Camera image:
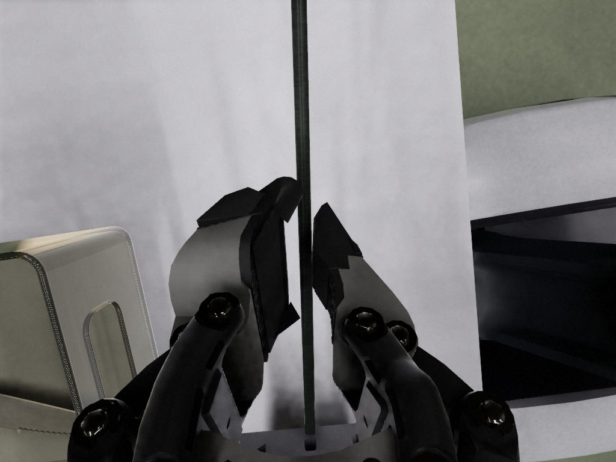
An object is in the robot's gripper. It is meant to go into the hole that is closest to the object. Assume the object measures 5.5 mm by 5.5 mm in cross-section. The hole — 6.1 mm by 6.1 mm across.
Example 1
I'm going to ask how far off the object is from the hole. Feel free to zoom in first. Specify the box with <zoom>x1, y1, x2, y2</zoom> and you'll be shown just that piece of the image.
<zoom>250, 362, 350, 462</zoom>
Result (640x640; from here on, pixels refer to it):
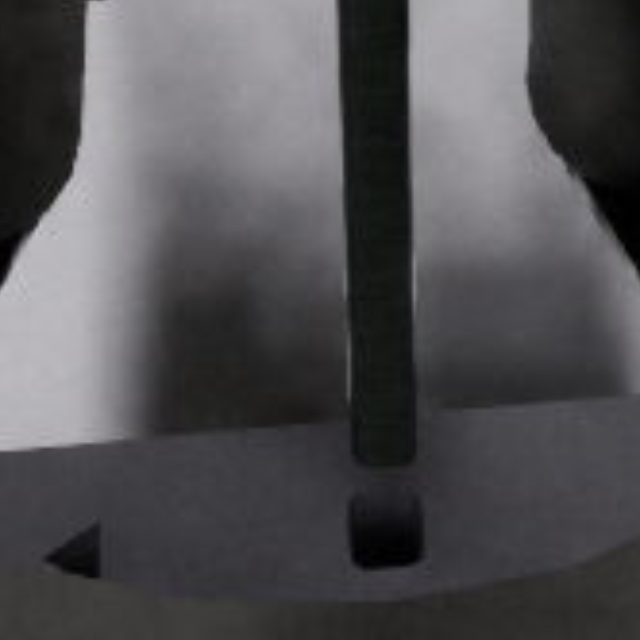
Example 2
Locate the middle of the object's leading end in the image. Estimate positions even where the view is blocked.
(384, 443)
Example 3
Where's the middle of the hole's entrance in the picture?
(386, 528)
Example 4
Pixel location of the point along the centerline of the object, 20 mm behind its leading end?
(380, 288)
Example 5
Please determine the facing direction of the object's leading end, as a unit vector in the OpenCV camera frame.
[0.02, 0.88, 0.47]
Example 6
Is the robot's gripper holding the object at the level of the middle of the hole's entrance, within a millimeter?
Yes
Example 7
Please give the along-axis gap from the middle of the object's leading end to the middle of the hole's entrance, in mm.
0.6
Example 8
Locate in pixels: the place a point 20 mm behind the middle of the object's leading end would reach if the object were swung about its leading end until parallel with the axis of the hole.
(378, 306)
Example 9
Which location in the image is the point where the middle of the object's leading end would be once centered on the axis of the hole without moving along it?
(385, 524)
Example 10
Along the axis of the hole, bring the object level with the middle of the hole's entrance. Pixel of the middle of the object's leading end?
(384, 446)
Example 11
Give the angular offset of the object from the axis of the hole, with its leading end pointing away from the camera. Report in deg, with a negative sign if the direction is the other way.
-4
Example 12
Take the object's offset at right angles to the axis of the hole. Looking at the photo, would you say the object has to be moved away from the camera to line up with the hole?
No
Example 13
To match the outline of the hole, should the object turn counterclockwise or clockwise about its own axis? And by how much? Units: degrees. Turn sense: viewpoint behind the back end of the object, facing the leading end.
3° counterclockwise
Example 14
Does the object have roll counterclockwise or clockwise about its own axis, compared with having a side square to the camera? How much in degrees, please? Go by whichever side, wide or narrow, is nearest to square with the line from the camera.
0°
